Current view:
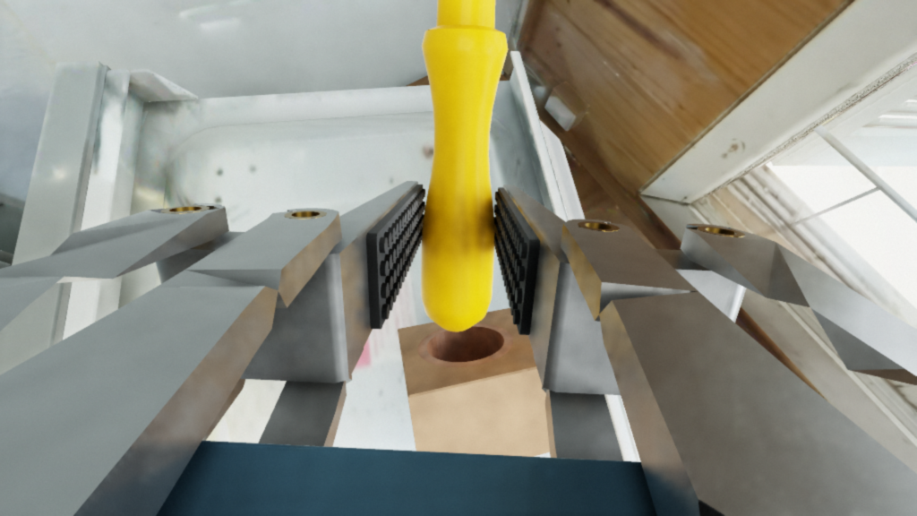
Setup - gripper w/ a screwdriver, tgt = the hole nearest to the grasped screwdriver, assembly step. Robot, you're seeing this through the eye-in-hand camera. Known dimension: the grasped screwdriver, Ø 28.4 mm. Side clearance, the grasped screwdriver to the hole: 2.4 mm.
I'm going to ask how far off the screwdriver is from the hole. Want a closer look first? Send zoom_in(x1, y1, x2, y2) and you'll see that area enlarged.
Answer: zoom_in(280, 40, 680, 440)
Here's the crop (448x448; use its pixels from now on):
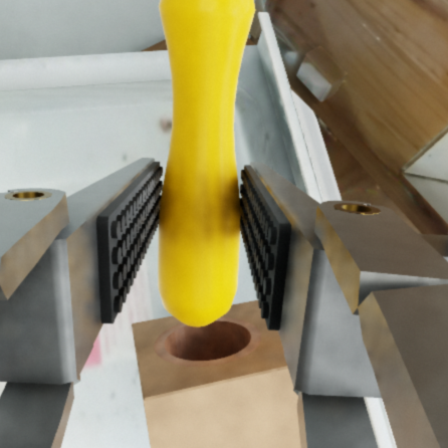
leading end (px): (196, 314)
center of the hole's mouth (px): (207, 338)
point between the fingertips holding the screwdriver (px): (200, 193)
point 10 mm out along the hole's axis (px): (204, 314)
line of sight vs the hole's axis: 64.3°
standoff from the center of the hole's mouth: 11.0 mm
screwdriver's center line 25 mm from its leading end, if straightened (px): (189, 250)
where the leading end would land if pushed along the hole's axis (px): (199, 341)
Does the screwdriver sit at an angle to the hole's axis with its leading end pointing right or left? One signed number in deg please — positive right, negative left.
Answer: -6.3
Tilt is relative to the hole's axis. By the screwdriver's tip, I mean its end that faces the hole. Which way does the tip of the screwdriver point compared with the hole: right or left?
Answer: Left
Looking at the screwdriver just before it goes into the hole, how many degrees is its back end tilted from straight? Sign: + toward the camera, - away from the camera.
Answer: +15.3°
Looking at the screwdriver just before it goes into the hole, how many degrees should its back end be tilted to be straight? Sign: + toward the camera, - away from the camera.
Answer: -15.3°
